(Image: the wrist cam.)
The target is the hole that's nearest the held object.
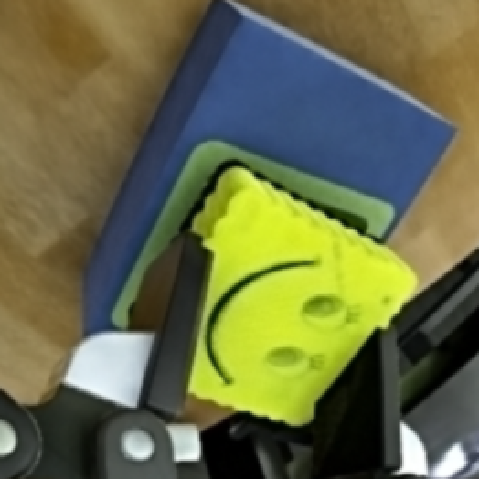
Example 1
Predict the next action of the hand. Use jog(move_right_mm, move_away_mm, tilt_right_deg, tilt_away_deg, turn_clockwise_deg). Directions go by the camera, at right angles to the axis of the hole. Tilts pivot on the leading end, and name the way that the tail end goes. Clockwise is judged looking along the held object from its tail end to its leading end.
jog(0.6, 5.0, 0, 13, -7)
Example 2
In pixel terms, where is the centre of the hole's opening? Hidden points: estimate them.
(255, 271)
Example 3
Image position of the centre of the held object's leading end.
(257, 282)
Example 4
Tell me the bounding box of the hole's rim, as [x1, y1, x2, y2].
[134, 166, 374, 343]
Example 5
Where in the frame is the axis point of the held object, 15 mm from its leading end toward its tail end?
(271, 314)
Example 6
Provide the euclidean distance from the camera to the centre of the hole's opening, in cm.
13.7 cm
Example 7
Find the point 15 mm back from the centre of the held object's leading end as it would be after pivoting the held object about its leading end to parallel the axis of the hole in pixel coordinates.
(275, 323)
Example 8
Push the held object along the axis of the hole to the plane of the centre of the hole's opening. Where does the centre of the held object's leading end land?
(248, 260)
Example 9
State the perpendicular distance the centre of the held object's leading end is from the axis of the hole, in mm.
5.0
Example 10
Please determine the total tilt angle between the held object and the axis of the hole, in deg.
13
